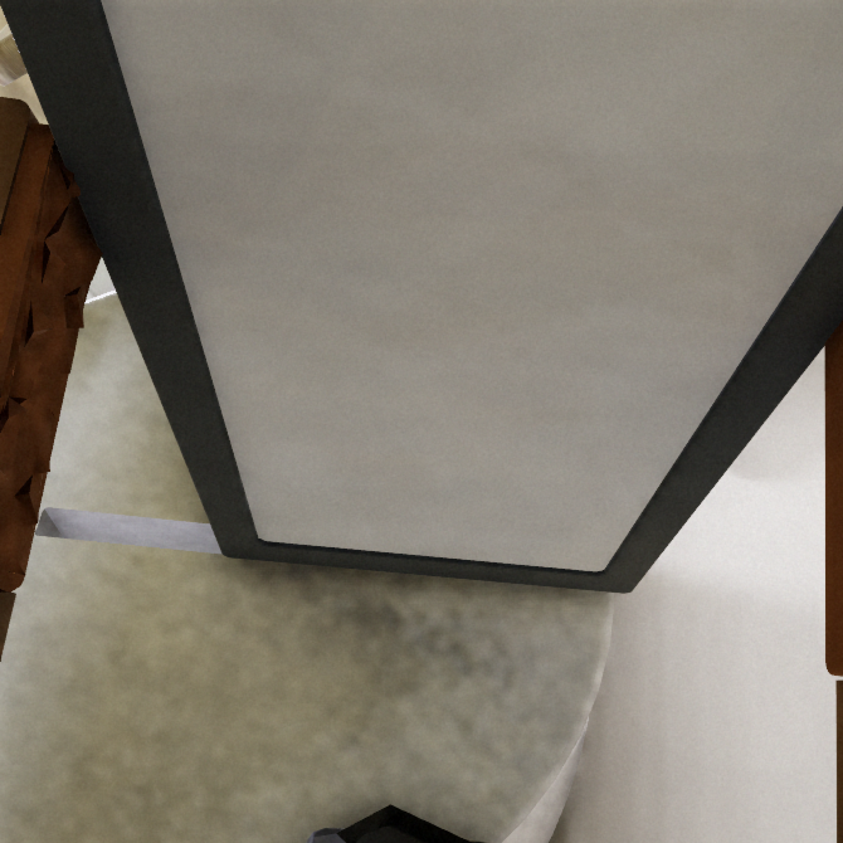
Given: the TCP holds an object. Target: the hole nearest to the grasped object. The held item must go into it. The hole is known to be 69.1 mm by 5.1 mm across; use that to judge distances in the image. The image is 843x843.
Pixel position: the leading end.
[431, 568]
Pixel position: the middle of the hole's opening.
[258, 543]
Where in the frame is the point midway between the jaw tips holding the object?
[490, 223]
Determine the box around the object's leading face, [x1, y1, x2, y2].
[222, 540, 630, 594]
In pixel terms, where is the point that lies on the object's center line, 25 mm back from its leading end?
[442, 502]
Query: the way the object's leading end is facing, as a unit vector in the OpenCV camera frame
[-0.12, 0.46, 0.88]
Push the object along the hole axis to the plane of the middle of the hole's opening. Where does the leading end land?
[430, 573]
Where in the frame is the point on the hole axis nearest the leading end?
[257, 537]
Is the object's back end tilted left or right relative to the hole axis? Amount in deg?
1.9° left
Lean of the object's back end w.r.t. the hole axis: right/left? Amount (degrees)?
1.9° left
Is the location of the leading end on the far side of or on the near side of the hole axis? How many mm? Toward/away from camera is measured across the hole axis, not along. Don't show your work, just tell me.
5.4 mm to the near side
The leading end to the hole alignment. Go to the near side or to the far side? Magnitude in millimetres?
5.4 mm to the far side
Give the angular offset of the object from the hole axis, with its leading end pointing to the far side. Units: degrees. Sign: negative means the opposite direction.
1.5
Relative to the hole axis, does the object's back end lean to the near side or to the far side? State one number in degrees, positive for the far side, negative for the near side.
-1.5
